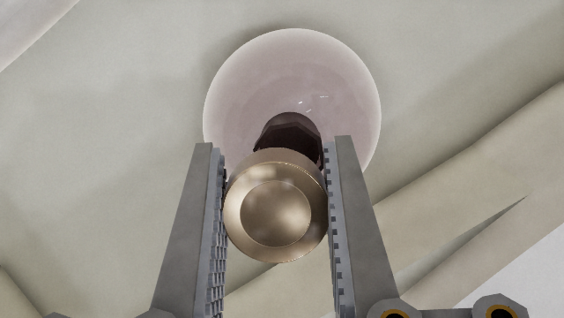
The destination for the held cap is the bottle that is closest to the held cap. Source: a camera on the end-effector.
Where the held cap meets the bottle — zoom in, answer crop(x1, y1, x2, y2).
crop(170, 50, 390, 270)
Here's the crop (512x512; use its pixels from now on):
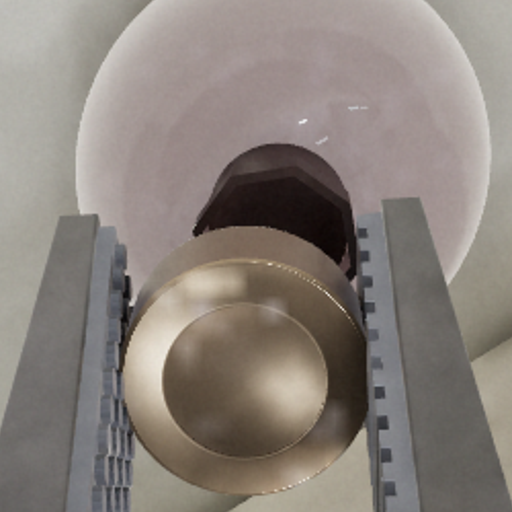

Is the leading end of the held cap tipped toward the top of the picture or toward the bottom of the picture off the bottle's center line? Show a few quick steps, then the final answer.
Leading end at [247, 338]
10 mm back along its center line: [246, 368]
If it were straight, that would be at [244, 362]
The difference has a component of 6.2 px toward the bottom of the picture
At about 8.23 px/mm, that's 6.2 / 8.23 = 0.8 mm
Its back end leans asin(0.8 / 10) = 5° that way, so its leading end points toward the top of the picture
So: Up

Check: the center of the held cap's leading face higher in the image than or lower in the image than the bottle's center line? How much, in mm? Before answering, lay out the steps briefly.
Leading end at [247, 338], bottle at [276, 249]
Gap along the axis ≈ 22.4 mm
Pushed straight on, it lands at [253, 292]
Its miss has a component of 43.8 px toward the bottom of the picture
Scale that way ≈ 7.0 px/mm
Offset = 43.8 / 7.0 = 6.3 mm
So: 6.3 mm lower
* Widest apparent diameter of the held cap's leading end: 236 px
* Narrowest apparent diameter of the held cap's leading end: 221 px
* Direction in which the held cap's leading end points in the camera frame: [0.01, -0.29, 0.96]
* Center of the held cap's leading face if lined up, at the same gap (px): [273, 289]
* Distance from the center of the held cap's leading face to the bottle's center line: 7.0 mm
